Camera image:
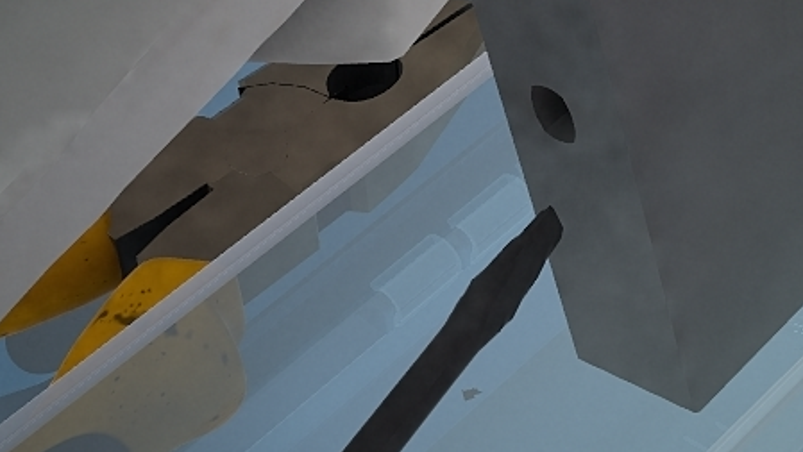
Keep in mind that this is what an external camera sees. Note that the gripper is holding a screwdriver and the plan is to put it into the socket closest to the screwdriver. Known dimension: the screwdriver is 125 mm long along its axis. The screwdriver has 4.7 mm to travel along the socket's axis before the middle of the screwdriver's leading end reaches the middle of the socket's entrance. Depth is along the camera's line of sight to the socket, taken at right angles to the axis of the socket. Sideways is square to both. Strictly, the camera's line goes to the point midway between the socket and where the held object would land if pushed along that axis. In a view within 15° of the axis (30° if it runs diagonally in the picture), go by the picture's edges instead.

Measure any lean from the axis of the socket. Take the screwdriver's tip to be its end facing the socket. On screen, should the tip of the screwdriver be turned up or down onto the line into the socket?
down
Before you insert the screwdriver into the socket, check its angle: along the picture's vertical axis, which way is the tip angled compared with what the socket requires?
Up
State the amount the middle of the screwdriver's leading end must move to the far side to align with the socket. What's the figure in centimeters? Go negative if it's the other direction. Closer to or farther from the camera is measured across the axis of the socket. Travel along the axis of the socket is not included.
-0.5
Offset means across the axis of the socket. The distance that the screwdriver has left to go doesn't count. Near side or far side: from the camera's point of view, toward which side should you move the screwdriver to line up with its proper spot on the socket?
Near side
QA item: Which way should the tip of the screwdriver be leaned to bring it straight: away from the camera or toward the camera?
The tip should be leaned 5° away from the camera.
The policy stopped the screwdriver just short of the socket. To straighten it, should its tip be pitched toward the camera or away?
Its tip should be pitched away from the camera.
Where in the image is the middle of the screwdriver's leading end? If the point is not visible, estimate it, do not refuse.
(556, 217)
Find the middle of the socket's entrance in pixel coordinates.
(553, 114)
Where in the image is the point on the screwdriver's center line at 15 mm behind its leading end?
(468, 329)
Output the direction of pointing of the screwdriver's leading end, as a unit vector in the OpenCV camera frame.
[0.53, -0.73, 0.44]
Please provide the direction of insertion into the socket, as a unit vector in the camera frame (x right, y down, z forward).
[0.60, -0.59, 0.53]
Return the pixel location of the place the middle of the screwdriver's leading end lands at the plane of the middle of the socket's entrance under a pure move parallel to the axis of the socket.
(587, 190)
